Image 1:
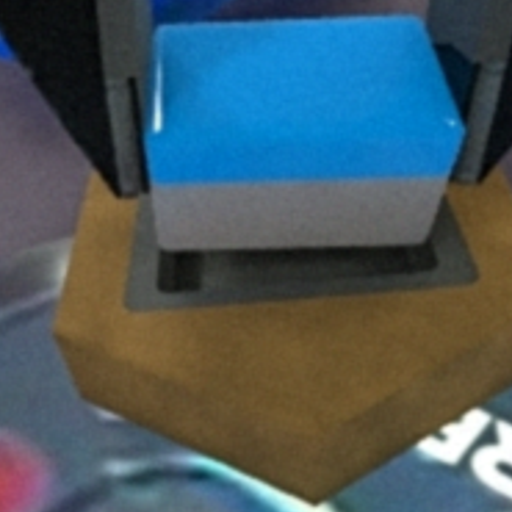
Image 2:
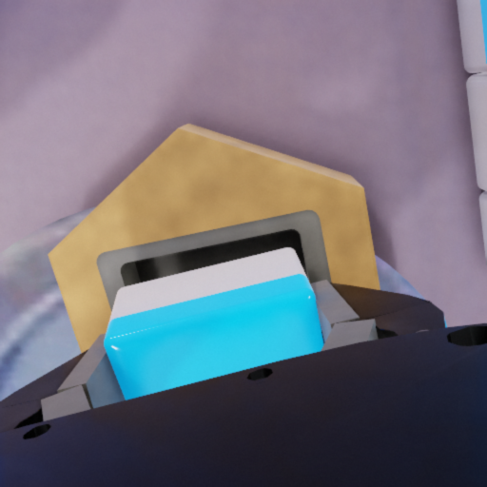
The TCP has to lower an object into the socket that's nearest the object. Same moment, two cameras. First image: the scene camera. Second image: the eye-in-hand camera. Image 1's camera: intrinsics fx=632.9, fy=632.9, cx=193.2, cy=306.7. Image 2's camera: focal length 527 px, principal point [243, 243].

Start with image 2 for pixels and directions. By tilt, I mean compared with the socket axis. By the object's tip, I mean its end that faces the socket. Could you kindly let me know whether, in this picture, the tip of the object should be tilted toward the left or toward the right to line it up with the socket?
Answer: The tip should be tilted toward the right.

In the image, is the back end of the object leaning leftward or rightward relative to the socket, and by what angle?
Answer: Rightward, 8°

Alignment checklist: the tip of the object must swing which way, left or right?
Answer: right

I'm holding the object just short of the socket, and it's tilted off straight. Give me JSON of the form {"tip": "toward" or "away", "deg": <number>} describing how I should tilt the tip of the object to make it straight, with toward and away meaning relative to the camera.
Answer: {"tip": "away", "deg": 5}

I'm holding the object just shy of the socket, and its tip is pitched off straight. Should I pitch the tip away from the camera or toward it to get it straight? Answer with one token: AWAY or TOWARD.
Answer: AWAY

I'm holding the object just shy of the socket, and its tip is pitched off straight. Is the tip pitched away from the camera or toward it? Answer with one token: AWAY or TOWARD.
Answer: TOWARD
